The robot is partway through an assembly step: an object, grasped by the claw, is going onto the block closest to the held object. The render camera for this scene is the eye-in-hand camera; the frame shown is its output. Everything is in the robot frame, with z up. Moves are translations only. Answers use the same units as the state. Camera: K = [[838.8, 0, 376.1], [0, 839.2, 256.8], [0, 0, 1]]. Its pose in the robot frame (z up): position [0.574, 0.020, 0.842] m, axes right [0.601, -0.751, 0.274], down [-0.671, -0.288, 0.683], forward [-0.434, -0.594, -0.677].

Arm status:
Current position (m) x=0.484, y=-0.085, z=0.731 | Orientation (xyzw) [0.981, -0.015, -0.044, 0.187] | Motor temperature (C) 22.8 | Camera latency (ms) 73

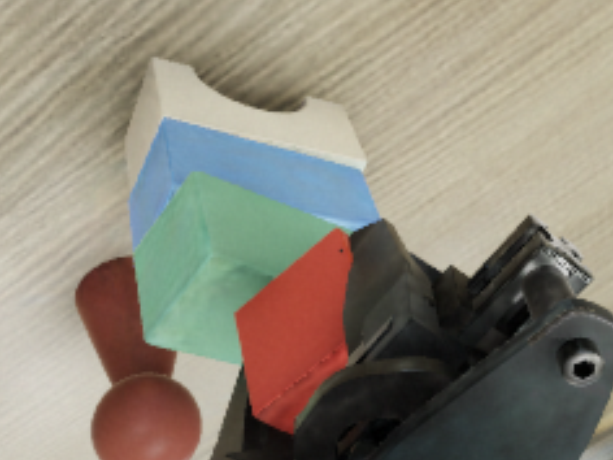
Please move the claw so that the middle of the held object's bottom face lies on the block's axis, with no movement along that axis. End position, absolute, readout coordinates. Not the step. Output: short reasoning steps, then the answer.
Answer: Now at x=0.484, y=-0.085, z=0.731
Move by x=-0.017, y=-0.001, z=0.000
x: 0.484 - 0.017 = 0.467
y: -0.085 - 0.001 = -0.086
z: 0.731 + 0.000 = 0.731
Answer: x=0.467, y=-0.086, z=0.731

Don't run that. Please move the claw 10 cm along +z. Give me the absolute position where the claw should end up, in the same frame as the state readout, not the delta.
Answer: x=0.484, y=-0.085, z=0.831
